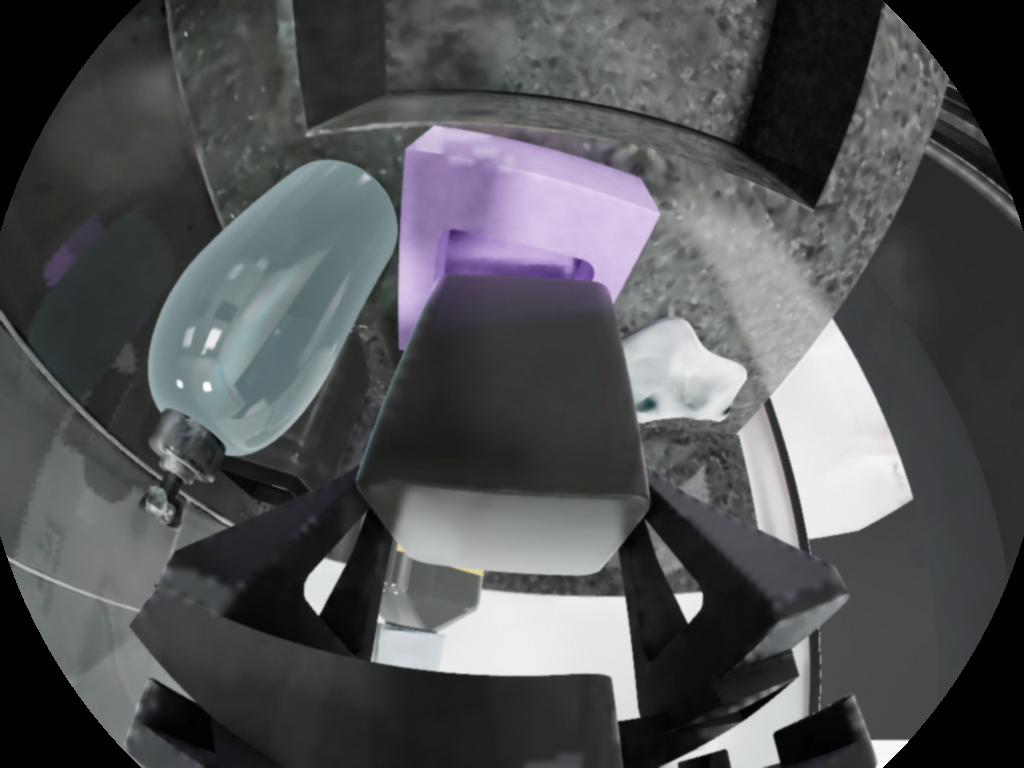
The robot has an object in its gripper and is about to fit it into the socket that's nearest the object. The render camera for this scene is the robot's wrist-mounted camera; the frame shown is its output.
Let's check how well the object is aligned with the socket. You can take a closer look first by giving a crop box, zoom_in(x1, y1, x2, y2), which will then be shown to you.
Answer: zoom_in(290, 80, 860, 650)
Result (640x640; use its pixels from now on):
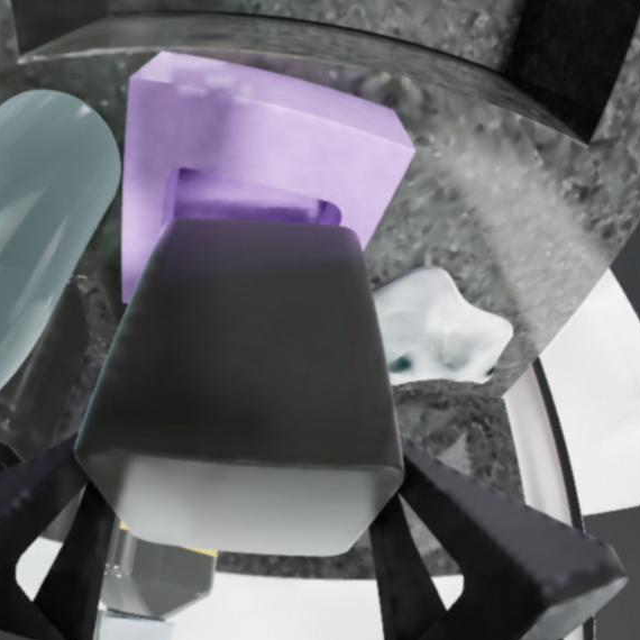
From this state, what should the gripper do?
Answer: Tilt the object's rear end 6 deg away from the camera, pivoting on its leading end. Turn it 13 deg clockwise, as seen from its rear end. Move the object 9.3 mm left. Then slide it straight in.
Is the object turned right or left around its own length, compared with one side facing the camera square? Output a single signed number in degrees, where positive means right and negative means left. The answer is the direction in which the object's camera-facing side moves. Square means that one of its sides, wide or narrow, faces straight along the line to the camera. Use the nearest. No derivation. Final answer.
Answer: -3
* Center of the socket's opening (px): (240, 250)
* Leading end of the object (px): (258, 296)
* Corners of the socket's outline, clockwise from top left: (167, 164), (347, 207), (295, 318), (155, 287)
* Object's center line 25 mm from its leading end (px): (253, 345)
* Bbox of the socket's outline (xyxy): [155, 164, 347, 318]
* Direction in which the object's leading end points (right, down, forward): [0.07, -0.72, 0.69]
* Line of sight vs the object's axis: 40 deg
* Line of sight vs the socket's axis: 40 deg
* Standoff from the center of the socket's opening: 25.2 mm
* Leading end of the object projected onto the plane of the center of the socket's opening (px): (262, 253)
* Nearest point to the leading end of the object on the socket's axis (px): (233, 293)
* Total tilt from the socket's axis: 6 deg
